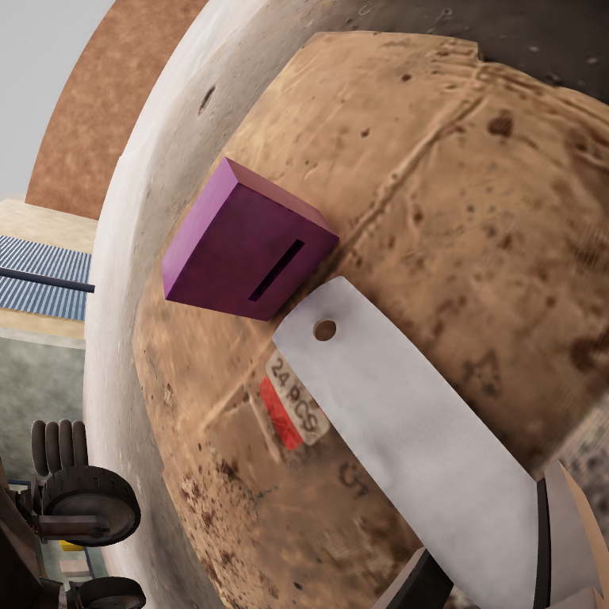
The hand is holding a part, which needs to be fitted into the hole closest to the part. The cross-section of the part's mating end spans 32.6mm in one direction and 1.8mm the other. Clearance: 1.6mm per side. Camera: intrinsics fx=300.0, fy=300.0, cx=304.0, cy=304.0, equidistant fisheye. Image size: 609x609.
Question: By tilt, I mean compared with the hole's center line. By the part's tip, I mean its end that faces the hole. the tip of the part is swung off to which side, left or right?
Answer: left
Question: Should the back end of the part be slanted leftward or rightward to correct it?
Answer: It should be slanted leftward.
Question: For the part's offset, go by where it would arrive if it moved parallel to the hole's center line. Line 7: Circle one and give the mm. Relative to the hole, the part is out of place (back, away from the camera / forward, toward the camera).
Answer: Forward, toward the camera, 7.4 mm
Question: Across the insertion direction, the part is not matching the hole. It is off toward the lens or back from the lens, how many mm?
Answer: Toward the lens, 7.4 mm.
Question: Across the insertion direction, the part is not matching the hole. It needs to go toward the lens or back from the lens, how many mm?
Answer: Back from the lens, 7.4 mm.
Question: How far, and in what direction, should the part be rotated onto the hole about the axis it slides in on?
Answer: 20 degrees counterclockwise
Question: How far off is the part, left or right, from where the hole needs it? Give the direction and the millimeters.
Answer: 4.6 mm right
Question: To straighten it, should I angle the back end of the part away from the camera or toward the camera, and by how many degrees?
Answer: Away from the camera, 4 degrees
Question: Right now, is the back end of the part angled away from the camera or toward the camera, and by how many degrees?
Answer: Toward the camera, 4 degrees
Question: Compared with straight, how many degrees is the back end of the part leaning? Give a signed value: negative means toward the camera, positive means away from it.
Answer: -4°
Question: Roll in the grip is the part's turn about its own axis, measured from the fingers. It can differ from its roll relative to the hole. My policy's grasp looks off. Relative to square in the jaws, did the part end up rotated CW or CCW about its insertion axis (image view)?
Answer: CW
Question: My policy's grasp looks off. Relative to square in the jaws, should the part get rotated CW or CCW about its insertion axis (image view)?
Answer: CCW
